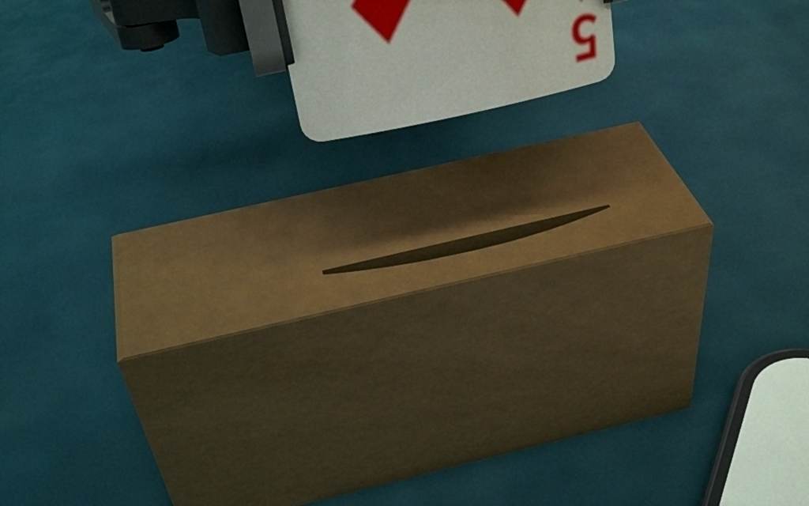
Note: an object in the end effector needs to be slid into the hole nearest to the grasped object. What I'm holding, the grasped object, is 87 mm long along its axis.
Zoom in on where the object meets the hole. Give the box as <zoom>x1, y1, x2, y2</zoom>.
<zoom>210, 0, 710, 500</zoom>
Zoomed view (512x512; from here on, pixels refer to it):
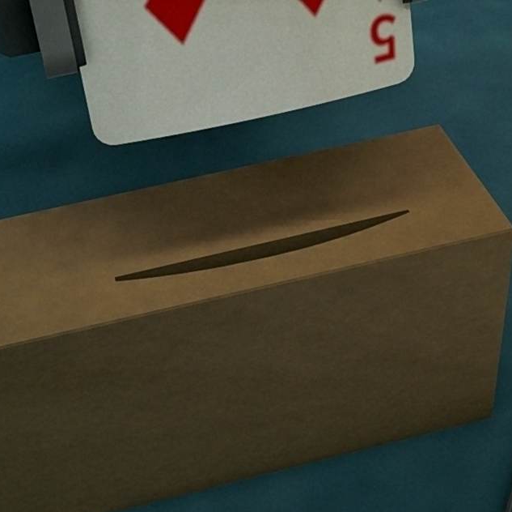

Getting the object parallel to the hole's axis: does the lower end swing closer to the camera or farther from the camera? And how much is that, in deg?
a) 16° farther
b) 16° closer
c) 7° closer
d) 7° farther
a

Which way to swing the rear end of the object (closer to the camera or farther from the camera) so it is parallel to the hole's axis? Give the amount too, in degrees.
16° closer

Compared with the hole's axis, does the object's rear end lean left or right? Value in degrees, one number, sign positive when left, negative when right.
4

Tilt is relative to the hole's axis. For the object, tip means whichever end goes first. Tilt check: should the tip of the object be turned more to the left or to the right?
left

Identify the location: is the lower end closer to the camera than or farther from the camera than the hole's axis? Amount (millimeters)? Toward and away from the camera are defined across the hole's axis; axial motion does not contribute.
0.3 mm farther

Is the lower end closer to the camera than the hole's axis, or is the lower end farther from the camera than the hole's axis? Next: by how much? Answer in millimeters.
0.3 mm farther

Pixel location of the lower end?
(260, 114)

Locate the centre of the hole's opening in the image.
(266, 249)

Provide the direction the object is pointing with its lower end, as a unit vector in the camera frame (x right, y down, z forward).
[0.16, 0.89, 0.42]

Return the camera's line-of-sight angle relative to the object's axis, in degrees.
72

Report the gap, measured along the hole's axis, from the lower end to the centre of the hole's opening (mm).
29.5

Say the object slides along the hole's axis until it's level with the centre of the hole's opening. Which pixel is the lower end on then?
(269, 248)

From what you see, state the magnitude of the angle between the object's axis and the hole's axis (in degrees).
16
